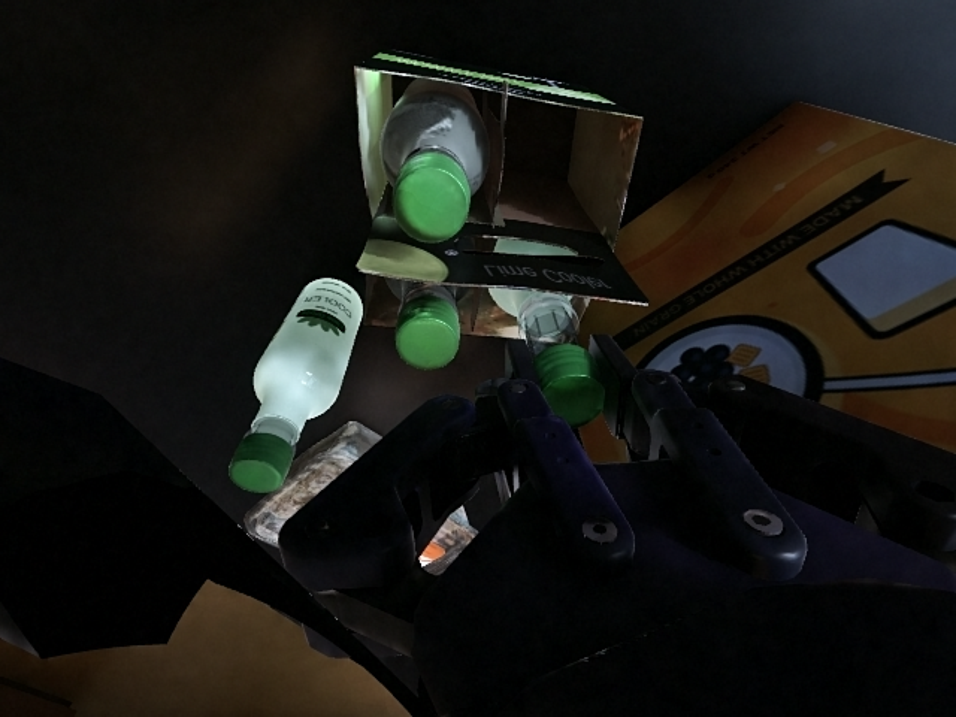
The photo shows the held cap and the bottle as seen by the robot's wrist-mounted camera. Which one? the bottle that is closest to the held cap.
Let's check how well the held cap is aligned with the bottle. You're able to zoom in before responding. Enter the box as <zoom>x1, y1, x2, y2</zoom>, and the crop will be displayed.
<zoom>490, 270, 650, 430</zoom>
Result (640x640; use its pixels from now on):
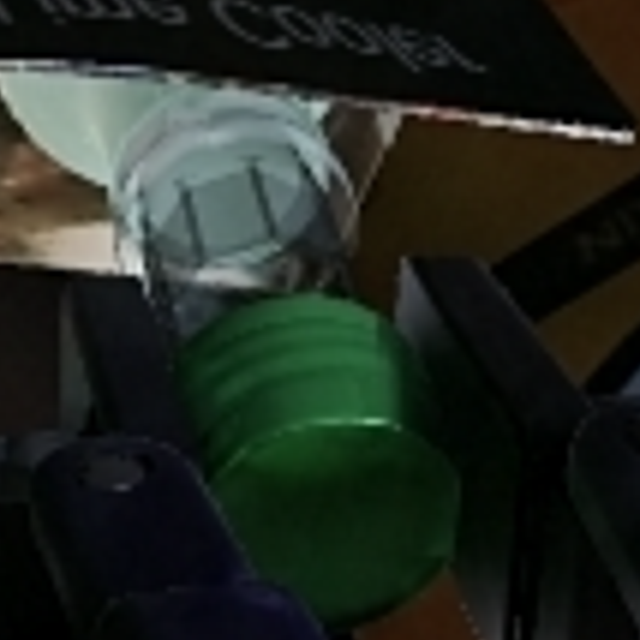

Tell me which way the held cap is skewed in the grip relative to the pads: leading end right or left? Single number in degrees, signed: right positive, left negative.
-1.3

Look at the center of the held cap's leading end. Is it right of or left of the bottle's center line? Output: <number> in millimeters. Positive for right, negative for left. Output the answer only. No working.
-0.4

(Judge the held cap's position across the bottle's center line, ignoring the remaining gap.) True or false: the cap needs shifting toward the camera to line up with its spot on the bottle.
False

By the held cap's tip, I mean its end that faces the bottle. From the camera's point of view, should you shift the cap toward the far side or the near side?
The far side
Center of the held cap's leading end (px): (281,405)
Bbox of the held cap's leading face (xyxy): [142, 288, 421, 513]
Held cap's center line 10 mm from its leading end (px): (304,478)
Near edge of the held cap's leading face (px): (249,296)
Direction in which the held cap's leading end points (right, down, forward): [-0.06, -0.60, 0.80]
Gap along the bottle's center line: 18.2 mm
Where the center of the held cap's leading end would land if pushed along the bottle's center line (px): (249,293)
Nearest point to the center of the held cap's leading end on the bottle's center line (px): (295,434)
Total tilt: 1.6°
